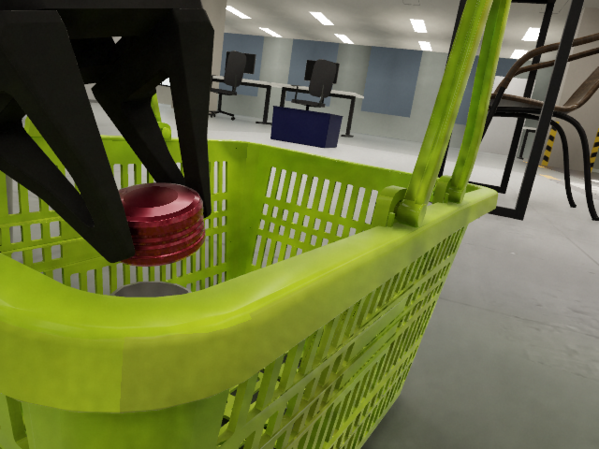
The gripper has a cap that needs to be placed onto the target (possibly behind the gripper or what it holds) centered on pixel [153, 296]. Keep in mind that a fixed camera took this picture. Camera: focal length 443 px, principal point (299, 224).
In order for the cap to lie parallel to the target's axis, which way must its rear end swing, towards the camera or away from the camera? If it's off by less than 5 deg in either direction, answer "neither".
Away
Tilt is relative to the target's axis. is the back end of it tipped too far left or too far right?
left
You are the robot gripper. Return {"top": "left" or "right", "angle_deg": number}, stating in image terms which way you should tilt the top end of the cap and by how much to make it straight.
{"top": "right", "angle_deg": 10}
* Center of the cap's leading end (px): (157, 242)
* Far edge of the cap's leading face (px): (156, 220)
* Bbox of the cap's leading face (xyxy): [105, 220, 205, 268]
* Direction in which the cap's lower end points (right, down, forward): [-0.03, 0.89, 0.46]
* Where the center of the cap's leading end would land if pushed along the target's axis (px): (153, 295)
